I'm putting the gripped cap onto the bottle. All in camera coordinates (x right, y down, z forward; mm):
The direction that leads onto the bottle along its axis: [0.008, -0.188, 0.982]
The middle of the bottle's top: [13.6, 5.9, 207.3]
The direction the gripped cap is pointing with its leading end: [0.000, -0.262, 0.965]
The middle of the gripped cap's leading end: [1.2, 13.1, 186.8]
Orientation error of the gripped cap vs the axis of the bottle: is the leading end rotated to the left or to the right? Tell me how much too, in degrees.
0°
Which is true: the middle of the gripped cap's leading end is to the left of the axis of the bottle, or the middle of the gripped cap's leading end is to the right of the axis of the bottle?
Left
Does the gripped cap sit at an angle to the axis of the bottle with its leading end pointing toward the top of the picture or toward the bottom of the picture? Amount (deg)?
Up, 4°
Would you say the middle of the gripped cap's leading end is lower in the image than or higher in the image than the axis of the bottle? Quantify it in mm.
Lower, 3 mm
